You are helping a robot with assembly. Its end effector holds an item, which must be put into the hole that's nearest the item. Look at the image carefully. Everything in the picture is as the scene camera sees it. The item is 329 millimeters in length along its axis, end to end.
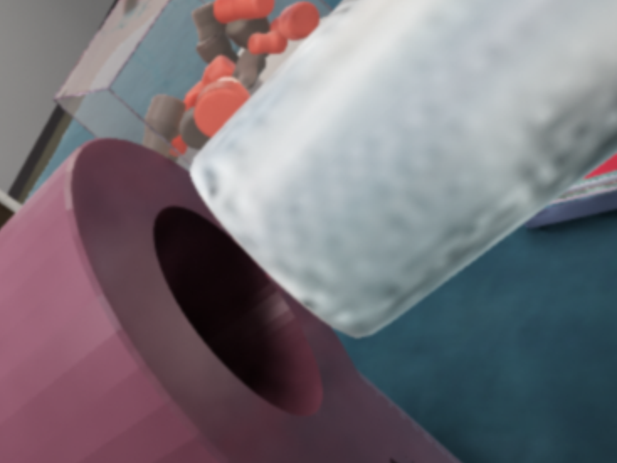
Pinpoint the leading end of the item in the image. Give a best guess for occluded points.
(269, 248)

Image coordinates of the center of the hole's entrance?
(239, 300)

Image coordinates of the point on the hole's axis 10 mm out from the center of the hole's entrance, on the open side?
(290, 262)

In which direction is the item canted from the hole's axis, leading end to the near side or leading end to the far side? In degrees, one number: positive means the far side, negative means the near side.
-7

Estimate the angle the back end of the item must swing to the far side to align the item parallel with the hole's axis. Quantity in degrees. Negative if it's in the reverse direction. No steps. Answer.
-7

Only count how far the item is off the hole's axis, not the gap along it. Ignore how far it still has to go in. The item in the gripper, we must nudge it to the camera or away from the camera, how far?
Away from the camera, 1.9 mm.

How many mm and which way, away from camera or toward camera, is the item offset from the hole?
1.9 mm toward the camera.
